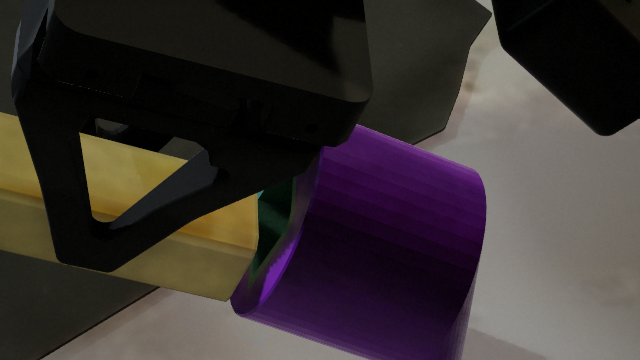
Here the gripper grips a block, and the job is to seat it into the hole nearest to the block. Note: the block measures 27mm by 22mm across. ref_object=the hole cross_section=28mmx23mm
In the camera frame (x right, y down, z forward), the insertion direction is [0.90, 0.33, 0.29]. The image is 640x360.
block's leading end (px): [243, 236]
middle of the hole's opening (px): [273, 210]
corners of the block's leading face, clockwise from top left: [258, 171], [260, 249], [229, 302], [227, 225]
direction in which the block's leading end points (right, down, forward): [0.92, 0.24, 0.32]
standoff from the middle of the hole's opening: 4.3 mm
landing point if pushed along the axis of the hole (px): [258, 242]
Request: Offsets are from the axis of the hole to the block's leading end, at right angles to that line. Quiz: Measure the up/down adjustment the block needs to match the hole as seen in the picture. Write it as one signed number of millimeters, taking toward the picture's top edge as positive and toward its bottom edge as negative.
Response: +8.9 mm
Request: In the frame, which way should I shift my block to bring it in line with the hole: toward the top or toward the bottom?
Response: top
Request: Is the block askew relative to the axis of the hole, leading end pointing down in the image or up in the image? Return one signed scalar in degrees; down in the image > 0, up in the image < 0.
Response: -5
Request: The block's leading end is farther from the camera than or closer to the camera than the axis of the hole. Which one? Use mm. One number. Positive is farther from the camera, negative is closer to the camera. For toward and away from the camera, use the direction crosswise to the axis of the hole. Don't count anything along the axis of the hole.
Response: +3.2
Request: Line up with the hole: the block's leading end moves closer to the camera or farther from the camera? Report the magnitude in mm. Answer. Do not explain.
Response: closer, 3.2 mm
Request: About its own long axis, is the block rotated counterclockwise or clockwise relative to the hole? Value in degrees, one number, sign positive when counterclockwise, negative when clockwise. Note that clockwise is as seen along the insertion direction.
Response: +1
